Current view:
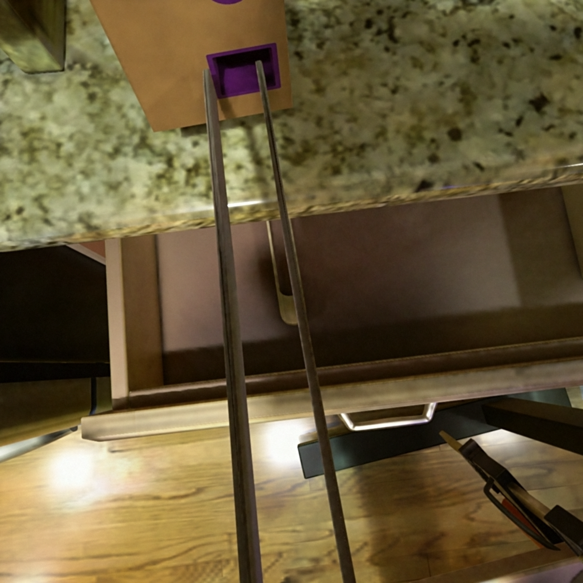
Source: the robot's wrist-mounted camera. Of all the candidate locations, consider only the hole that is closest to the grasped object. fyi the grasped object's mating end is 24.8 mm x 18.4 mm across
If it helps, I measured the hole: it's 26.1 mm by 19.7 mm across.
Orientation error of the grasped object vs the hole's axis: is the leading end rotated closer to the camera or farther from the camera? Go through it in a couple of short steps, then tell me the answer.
If it were straight, the grasped object would be seen about 39° from end-on
It's seen about 34° from end-on
Its tail end leans 39 - 34 = 5° closer to the camera, so its leading end points farther from the camera
Answer: farther
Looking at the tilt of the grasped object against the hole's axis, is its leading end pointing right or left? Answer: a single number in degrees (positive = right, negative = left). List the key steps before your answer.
Leading end at (235, 80)
50 mm back along its center line: (246, 163)
If it were straight, that would be at (249, 170)
The difference has a component of 2.3 px left
At about 2.63 px/mm, that's 2.3 / 2.63 = 0.9 mm
Its tail end leans asin(0.9 / 50) = 1° that way, so its leading end points right
Answer: +1
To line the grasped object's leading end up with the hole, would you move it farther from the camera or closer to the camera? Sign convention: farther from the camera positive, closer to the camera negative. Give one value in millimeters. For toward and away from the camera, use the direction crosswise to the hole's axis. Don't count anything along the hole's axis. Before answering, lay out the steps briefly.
Leading end at (235, 80), hole at (245, 72)
Gap along the axis ≈ 10.2 mm
Pushed straight in, it lands at (232, 64)
Its miss has a component of 9.2 px closer to the camera
Scale that way ≈ 2.01 px/mm
Offset = 9.2 / 2.01 = 4.6 mm
Answer: +4.6
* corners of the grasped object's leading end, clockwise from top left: (202, 67), (261, 58), (265, 92), (211, 101)
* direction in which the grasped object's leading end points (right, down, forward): [-0.14, -0.86, 0.48]
